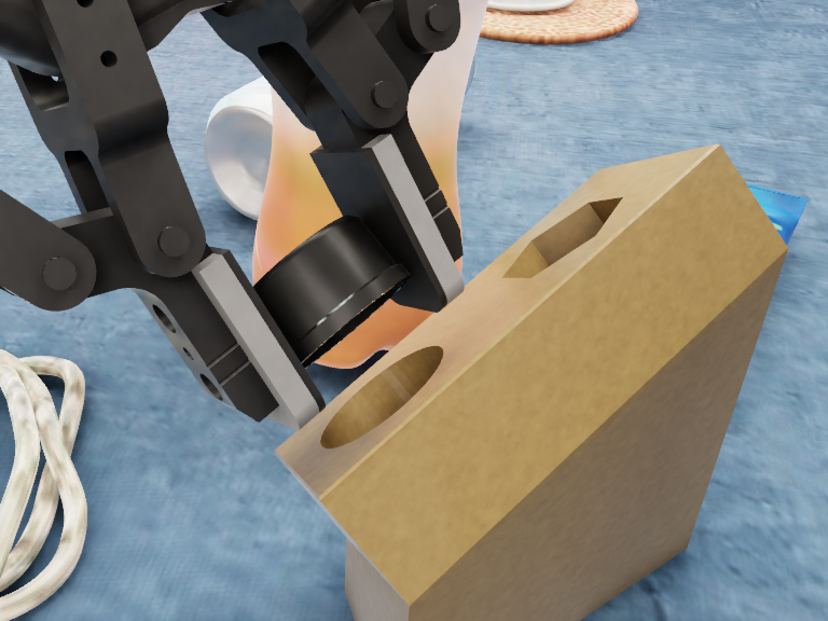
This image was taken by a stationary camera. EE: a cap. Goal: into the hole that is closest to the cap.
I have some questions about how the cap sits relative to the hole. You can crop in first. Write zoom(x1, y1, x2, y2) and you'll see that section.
zoom(200, 170, 550, 520)
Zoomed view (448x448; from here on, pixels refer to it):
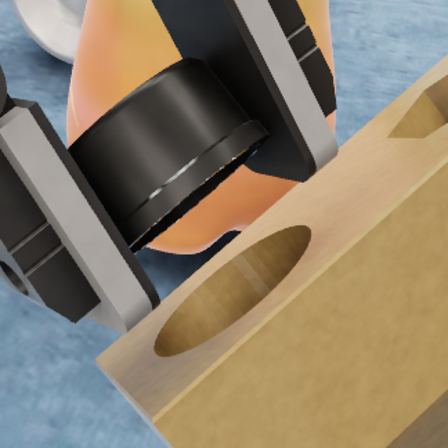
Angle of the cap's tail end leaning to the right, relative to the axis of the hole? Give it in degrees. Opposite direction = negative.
-1
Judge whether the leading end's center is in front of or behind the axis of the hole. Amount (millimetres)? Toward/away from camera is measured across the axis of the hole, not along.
in front, 13.3 mm
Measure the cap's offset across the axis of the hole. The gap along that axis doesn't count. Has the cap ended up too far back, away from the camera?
No
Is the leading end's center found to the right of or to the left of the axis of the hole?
right
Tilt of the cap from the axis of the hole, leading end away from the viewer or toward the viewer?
toward
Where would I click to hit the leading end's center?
(190, 202)
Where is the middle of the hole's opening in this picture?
(231, 289)
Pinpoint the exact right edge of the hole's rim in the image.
(308, 226)
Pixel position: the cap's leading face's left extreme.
(108, 270)
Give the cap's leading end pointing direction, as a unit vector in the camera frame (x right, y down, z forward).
[0.65, 0.76, -0.04]
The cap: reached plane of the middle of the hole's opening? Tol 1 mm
no
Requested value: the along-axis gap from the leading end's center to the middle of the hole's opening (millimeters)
18.8 mm
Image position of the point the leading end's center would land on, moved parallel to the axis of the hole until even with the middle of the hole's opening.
(262, 292)
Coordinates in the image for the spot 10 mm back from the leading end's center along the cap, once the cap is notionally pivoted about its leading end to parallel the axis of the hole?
(150, 153)
